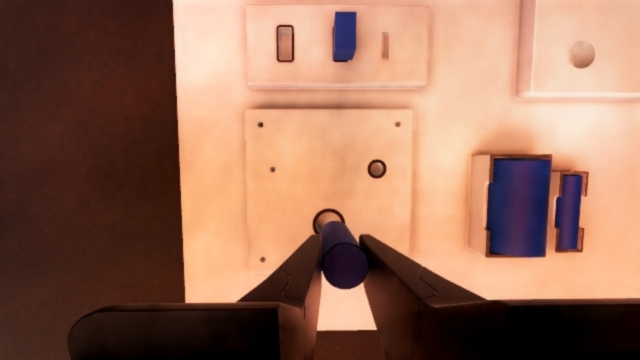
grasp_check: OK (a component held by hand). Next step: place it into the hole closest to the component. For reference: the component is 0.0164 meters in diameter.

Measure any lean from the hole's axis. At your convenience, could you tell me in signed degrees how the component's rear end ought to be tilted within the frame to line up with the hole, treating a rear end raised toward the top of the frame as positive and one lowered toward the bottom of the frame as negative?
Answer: -4°
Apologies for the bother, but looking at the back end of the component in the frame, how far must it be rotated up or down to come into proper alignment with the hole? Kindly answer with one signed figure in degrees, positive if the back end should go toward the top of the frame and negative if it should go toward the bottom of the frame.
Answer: -4°
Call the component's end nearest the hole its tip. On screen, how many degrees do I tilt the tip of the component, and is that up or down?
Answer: 4°, up
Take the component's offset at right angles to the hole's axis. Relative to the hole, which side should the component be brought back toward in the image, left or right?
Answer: Left
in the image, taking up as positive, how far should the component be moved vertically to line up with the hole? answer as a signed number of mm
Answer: -2.7 mm
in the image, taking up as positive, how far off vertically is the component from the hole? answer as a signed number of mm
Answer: +2.7 mm
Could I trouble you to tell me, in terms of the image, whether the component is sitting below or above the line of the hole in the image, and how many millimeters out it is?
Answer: Above, 2.7 mm
